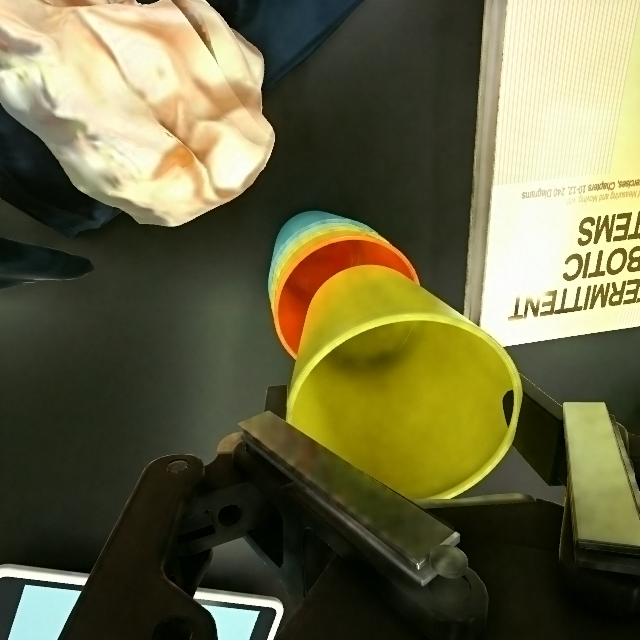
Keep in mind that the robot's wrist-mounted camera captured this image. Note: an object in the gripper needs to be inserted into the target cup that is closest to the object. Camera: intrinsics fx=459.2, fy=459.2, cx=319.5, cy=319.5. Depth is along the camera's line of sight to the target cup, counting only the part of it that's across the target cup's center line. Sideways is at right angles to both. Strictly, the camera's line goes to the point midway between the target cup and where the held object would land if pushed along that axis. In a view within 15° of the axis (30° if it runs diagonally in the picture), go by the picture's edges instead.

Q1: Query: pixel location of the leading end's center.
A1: [364, 317]
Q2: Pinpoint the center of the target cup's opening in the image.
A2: [349, 310]
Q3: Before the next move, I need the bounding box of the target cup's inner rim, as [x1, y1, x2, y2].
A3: [278, 239, 417, 371]
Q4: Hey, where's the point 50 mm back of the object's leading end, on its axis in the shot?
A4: [384, 370]
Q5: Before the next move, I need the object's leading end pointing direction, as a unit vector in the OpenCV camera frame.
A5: [-0.07, -0.41, 0.91]
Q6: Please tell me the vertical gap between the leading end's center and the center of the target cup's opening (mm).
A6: 13.5 mm
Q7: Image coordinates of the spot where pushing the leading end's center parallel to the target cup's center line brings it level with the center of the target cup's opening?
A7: [357, 307]
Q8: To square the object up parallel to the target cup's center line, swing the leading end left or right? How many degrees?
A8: left, 5°
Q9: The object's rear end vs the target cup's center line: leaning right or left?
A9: left
